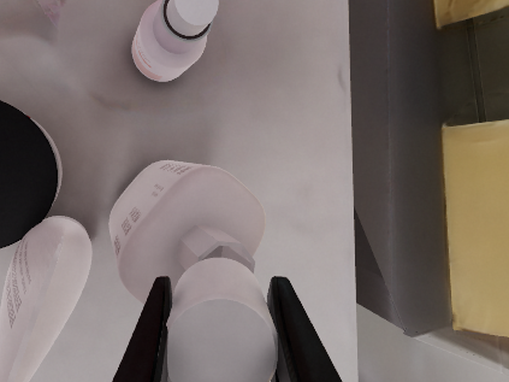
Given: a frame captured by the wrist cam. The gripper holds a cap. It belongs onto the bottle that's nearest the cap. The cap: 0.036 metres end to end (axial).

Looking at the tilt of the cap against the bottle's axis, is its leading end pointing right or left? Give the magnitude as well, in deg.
15.3 degrees right
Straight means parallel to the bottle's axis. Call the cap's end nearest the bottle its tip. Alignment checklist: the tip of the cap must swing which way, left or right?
left
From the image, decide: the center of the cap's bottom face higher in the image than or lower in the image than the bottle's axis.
Lower
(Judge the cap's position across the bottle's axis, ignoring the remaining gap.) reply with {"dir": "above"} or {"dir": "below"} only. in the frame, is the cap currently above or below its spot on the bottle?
{"dir": "below"}
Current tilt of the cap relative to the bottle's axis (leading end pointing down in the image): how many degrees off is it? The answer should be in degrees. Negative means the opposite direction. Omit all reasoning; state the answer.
3.0
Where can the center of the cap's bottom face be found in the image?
(218, 301)
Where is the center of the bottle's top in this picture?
(225, 271)
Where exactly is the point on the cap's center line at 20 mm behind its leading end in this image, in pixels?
(218, 326)
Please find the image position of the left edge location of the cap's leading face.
(172, 303)
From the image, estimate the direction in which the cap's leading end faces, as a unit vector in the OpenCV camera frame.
[-0.03, -0.07, 1.00]
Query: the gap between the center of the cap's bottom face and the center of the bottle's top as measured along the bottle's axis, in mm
13.3
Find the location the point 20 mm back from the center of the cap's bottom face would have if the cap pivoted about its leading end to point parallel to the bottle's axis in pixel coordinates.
(240, 328)
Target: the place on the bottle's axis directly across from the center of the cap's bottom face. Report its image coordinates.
(238, 283)
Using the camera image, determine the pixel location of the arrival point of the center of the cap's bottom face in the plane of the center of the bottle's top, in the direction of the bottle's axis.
(206, 287)
